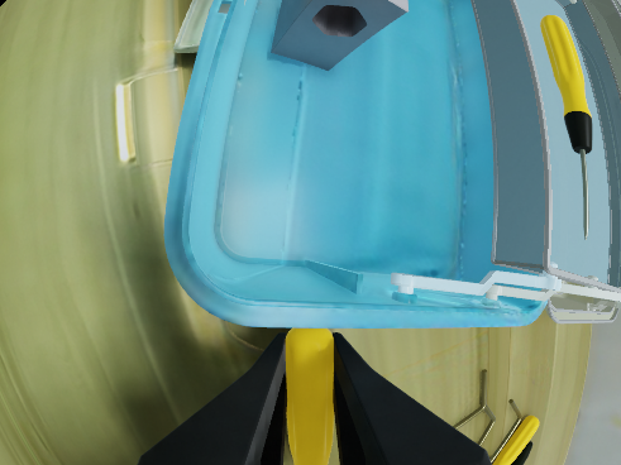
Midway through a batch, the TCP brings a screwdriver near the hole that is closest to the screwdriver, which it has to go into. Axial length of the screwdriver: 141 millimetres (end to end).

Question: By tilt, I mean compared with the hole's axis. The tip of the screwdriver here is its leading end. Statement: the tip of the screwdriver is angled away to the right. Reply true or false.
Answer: false
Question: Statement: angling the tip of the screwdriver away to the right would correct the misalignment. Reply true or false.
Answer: true
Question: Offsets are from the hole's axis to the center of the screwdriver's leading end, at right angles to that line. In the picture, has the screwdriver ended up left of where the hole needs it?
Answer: Yes
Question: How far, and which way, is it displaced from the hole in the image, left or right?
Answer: 2.0 mm left
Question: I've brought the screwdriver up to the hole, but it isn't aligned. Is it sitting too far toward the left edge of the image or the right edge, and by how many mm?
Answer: The left edge, 2.0 mm
